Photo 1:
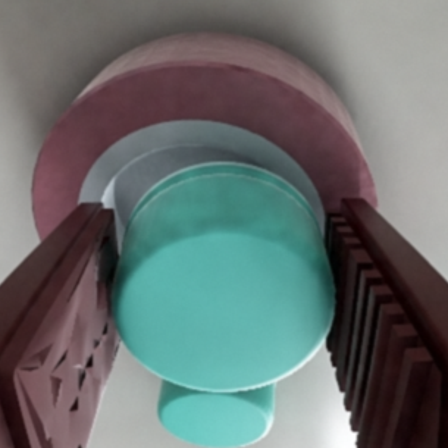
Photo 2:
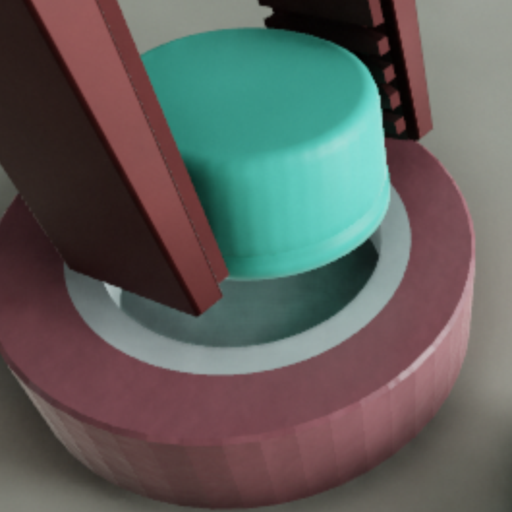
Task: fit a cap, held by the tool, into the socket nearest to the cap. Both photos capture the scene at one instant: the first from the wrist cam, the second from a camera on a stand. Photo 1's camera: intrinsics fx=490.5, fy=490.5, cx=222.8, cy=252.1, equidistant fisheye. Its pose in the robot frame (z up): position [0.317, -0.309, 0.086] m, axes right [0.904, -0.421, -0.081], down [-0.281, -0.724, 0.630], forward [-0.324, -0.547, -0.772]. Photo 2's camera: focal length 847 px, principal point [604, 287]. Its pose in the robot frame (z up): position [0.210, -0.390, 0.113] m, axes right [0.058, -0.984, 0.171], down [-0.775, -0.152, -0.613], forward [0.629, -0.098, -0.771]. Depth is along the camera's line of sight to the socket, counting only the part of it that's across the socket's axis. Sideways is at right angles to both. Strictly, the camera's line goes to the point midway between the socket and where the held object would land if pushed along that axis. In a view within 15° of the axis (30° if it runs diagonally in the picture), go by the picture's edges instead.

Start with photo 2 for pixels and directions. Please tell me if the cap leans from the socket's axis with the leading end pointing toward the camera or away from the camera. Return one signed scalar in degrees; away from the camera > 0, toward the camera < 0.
-8.0

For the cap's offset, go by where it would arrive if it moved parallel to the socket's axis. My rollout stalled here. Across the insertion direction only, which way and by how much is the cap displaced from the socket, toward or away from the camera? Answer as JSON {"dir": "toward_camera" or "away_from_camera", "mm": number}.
{"dir": "away_from_camera", "mm": 3}

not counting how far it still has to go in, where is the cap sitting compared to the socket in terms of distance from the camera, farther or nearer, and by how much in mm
farther, 3 mm

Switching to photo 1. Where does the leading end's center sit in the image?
[222, 253]

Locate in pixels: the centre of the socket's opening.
[198, 236]

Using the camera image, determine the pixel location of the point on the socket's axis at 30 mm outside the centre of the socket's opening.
[172, 375]

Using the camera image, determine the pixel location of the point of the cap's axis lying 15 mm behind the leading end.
[223, 311]

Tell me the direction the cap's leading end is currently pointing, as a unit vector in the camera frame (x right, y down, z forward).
[-0.01, -0.55, 0.84]

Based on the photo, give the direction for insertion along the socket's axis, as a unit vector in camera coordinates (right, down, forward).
[0.08, -0.63, 0.77]

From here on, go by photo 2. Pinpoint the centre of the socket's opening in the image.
[246, 237]

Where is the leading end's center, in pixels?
[265, 195]

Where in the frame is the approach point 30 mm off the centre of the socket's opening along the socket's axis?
[204, 59]

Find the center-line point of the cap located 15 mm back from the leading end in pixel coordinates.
[246, 101]

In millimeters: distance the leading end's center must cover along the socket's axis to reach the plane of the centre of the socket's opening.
4 mm

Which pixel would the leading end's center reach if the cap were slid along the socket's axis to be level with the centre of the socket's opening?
[270, 218]

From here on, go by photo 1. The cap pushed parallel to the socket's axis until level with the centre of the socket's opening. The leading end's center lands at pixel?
[225, 237]

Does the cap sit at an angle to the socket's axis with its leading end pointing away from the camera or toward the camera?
away
